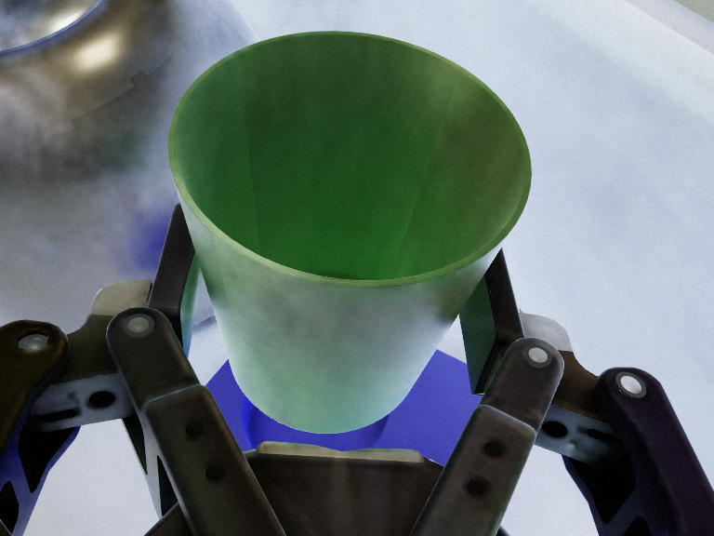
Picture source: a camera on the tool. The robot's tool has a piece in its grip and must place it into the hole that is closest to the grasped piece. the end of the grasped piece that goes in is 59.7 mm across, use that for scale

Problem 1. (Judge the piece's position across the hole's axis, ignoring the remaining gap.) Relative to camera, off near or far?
Near
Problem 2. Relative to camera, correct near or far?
Far
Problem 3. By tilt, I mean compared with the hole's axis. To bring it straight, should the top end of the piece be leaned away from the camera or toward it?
Lean it 5 degrees away from the camera.
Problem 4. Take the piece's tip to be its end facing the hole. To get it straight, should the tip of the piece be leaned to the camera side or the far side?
Lean it 5° to the camera side.
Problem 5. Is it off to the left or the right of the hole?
right
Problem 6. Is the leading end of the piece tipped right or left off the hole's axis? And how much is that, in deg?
13 deg left
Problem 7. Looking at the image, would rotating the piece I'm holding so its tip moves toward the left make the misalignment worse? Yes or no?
Yes
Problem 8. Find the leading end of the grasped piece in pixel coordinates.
[325, 348]
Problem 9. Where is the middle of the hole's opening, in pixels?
[315, 403]
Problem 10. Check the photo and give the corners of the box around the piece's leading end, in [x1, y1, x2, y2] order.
[230, 274, 417, 435]
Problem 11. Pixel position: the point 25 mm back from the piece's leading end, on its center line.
[331, 300]
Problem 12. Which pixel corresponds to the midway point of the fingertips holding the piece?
[336, 228]
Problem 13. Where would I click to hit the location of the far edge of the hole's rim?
[294, 344]
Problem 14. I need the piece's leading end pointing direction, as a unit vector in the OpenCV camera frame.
[-0.11, 0.61, 0.78]
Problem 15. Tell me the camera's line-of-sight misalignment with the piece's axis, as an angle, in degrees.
32
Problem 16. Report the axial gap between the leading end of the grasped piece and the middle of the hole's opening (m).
0.0771
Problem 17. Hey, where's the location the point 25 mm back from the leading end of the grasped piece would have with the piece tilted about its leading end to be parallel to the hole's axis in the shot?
[308, 300]
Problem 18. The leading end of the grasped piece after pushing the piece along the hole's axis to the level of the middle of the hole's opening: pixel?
[360, 456]
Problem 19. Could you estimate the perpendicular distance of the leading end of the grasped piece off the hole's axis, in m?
0.0302
